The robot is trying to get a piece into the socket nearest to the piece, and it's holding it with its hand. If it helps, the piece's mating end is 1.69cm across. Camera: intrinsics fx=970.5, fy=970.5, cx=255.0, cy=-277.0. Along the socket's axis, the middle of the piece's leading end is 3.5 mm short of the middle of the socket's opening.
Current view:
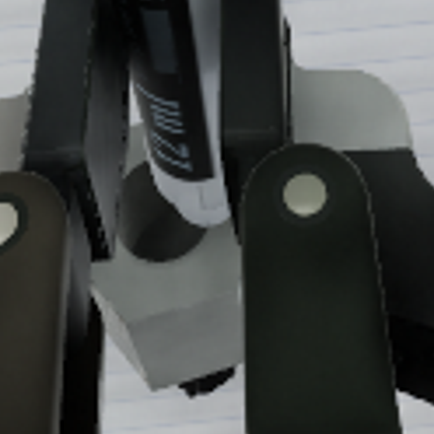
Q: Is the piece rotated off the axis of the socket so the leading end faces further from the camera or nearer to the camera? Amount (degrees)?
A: 1 deg nearer
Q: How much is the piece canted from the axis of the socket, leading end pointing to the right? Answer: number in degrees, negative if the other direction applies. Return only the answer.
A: 0
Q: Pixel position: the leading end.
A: (207, 190)
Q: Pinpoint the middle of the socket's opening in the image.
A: (162, 207)
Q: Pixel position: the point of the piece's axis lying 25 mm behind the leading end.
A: (196, 125)
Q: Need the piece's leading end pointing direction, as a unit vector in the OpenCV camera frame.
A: [0.04, 0.74, 0.67]
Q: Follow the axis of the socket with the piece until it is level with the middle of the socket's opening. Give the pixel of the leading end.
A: (208, 198)
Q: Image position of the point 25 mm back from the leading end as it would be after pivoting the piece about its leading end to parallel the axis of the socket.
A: (196, 126)
